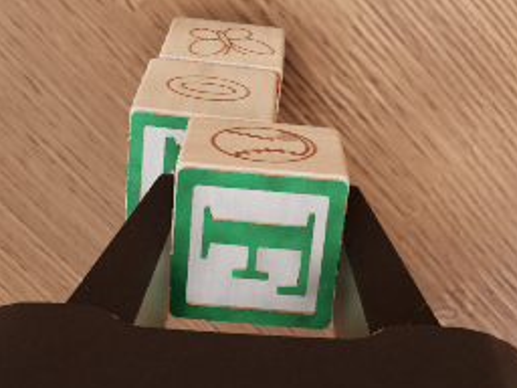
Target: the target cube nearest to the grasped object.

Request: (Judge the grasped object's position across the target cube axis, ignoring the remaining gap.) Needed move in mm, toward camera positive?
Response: -3.0 mm
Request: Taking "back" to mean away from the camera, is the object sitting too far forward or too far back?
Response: too far forward
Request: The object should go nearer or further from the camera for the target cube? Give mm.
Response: Further, 3.0 mm.
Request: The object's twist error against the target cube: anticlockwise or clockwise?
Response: The twist error is anticlockwise.
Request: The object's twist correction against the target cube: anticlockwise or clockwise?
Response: The twist correction is clockwise.
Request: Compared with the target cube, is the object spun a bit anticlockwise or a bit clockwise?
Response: anticlockwise
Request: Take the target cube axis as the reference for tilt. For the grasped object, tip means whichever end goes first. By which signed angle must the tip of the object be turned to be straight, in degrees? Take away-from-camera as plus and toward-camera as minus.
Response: -9°
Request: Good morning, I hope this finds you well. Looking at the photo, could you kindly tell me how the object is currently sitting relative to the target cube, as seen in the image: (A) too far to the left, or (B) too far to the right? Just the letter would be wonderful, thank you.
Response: B
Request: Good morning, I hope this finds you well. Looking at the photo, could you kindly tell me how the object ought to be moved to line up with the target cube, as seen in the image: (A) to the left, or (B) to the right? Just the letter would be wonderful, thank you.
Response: A
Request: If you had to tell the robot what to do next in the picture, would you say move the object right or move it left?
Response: I'd say move it left.
